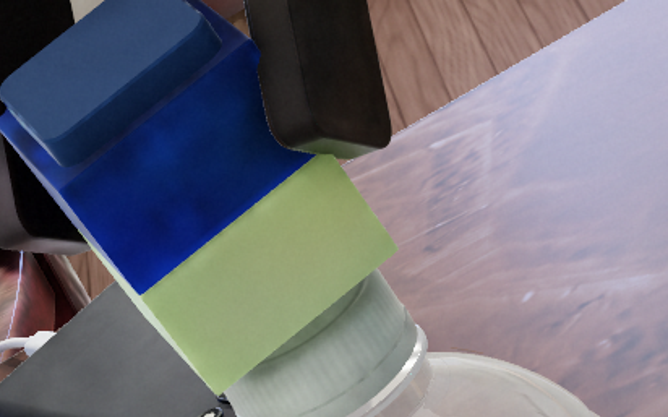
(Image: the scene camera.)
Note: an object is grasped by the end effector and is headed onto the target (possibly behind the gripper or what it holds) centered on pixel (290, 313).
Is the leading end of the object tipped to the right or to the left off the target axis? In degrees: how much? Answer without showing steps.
Right, 3°
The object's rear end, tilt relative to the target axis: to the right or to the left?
Left
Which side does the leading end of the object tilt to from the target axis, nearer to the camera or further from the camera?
Further
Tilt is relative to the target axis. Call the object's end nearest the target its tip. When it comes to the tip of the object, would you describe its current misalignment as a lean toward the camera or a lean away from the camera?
Away
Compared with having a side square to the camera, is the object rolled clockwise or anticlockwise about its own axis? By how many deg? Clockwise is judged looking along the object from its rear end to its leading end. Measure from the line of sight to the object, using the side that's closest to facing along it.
Anticlockwise, 5°
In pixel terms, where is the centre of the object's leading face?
(268, 283)
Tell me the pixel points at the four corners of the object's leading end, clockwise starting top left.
(143, 315), (315, 178), (400, 250), (218, 397)
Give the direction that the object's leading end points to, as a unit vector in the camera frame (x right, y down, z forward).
[0.50, 0.68, 0.53]
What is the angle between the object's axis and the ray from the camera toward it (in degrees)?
61°
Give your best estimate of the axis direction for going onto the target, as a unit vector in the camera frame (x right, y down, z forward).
[0.48, 0.77, 0.42]
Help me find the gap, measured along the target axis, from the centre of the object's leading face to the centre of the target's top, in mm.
6 mm
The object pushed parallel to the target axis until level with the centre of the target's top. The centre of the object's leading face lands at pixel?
(288, 315)
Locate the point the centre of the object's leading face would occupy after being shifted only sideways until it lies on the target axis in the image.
(270, 282)
